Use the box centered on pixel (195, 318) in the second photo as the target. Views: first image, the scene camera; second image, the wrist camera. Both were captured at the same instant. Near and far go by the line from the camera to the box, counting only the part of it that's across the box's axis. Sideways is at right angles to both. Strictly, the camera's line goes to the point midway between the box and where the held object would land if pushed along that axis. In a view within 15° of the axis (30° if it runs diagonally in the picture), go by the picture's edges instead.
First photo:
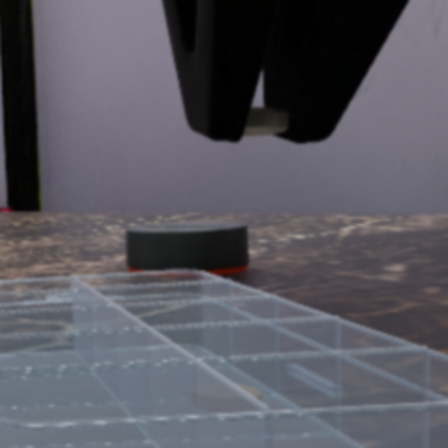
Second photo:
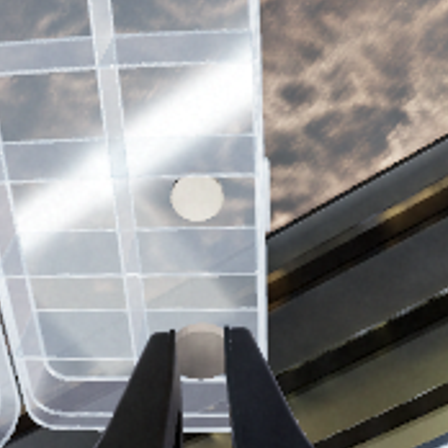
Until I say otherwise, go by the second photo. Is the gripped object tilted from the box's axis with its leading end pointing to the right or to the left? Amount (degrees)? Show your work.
Leading end at (201, 343)
10 mm back along its center line: (202, 379)
If it were straight, that would be at (197, 379)
The difference has a component of 4.6 px to the right
At about 5.58 px/mm, that's 4.6 / 5.58 = 0.8 mm
Its back end leans asin(0.8 / 10) = 5° that way, so its leading end points to the left
Answer: left, 5°
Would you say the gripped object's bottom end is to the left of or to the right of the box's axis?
right
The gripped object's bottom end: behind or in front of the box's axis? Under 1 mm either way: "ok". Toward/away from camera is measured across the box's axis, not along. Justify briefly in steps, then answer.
The second photo: leading end at (201, 343), box at (195, 318)
The first photo: leading end at (250, 136), box at (272, 337)
Let g be the gap along the axis, d the offset away from the second photo's camera, and s the offset to the right in the second photo
s ≈ 1.7 mm
In the second photo it looks 4.6 mm out along the axis: 0.62 g + 0.79 d - 0.01 s = 4.6
In the first photo it looks 33.9 mm out along the axis: 0.98 g - 0.19 d + 0.05 s = 33.9
Solving: g = 30.9 mm, d = -18.4 mm
Answer: in front
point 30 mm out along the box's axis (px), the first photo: (268, 139)
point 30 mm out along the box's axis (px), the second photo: (185, 408)
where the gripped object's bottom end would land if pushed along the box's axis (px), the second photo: (209, 253)
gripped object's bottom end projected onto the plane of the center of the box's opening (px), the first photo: (254, 315)
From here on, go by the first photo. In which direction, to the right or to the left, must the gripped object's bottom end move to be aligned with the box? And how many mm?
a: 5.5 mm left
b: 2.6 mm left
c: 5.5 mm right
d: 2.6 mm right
d
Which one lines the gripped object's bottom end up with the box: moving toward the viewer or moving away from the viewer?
toward
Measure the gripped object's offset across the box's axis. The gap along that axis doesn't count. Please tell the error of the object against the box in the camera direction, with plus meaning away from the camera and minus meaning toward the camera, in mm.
+18.3 mm
